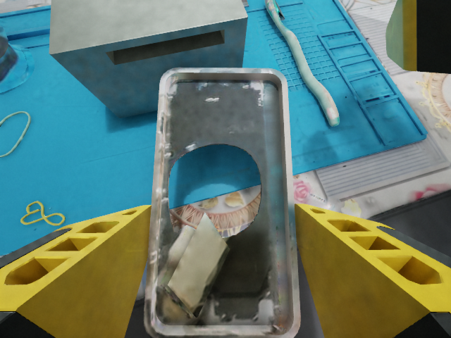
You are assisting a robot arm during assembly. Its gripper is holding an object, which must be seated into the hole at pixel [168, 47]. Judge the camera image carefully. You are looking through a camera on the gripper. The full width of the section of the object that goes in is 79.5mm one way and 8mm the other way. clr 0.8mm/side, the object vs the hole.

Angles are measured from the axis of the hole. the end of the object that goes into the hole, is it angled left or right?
right
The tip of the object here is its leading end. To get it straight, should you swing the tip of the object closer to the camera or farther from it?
farther
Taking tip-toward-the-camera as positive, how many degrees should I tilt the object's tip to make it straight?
-7 degrees
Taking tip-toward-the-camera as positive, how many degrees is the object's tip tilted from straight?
7 degrees
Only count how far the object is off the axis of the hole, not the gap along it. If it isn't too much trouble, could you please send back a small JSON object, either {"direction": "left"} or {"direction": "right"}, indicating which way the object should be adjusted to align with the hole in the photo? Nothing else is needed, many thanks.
{"direction": "left"}
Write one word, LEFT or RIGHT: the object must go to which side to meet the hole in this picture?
LEFT
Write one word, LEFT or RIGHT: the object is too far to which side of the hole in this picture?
RIGHT
